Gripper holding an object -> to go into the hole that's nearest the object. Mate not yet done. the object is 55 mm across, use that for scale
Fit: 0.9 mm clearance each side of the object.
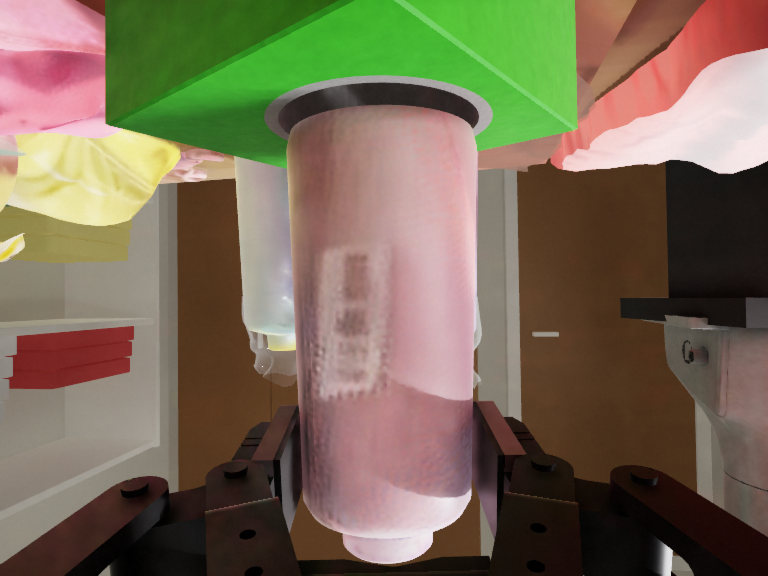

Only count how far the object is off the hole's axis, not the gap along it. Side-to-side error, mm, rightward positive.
1 mm

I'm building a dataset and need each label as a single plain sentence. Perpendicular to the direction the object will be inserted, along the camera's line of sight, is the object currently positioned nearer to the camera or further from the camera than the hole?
It is positioned further from the camera.

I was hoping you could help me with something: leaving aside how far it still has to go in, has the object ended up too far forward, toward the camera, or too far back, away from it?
back
